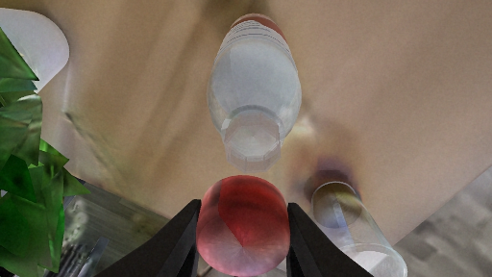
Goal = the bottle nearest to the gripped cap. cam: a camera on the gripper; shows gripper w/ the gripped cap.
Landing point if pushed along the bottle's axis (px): (246, 160)
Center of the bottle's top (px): (252, 150)
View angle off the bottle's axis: 31.4°
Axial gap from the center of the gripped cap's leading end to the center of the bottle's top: 34 mm
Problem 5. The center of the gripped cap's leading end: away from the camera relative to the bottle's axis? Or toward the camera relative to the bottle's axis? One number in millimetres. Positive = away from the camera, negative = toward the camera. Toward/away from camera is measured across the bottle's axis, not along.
6
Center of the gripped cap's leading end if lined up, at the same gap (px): (251, 198)
